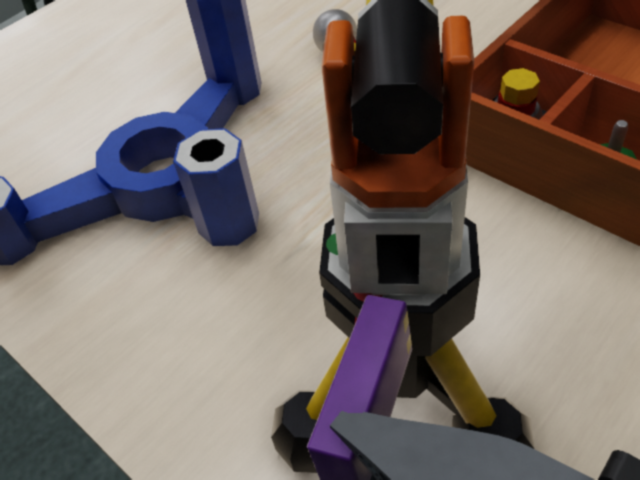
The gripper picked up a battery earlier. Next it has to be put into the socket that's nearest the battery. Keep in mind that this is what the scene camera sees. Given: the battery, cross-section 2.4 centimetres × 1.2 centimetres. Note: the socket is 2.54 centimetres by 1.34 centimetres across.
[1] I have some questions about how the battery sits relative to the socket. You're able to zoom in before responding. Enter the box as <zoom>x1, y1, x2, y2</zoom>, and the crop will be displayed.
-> <zoom>200, 130, 550, 480</zoom>
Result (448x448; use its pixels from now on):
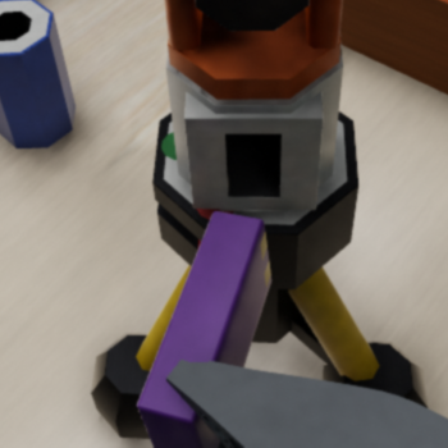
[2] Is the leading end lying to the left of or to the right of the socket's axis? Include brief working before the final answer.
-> Leading end at (244, 244), socket at (253, 167)
Gap along the axis ≈ 22.7 mm
Pushed straight in, it lands at (245, 167)
Its miss has a component of 8.0 px to the left
Scale that way ≈ 4.08 px/mm
Offset = 8.0 / 4.08 = 2.0 mm
Answer: Left
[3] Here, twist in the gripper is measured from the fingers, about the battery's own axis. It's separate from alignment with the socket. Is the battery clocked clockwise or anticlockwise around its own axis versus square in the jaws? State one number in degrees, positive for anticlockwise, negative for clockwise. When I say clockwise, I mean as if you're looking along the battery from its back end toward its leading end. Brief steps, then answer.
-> Across its leading end, its midline runs from (219, 239) to (269, 249)
Square in the fingers, that would run from (219, 238) to (269, 251)
So it's rolled about 5° anticlockwise
Answer: 5
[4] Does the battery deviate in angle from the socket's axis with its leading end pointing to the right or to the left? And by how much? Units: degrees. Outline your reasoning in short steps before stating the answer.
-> Leading end at (244, 244)
30 mm back along its center line: (203, 358)
If it were straight, that would be at (241, 366)
The difference has a component of 38.5 px to the left
At about 4.82 px/mm, that's 38.5 / 4.82 = 8.0 mm
Its back end leans asin(8.0 / 30) = 15° that way, so its leading end points to the right
Answer: 15° right
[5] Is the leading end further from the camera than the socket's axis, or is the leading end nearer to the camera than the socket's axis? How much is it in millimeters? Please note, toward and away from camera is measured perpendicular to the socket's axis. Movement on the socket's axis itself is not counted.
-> 0.1 mm further
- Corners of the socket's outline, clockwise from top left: (224, 133), (282, 133), (280, 198), (227, 197)
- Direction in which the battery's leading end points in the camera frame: [0.35, -0.72, 0.60]
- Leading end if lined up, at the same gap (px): (252, 244)
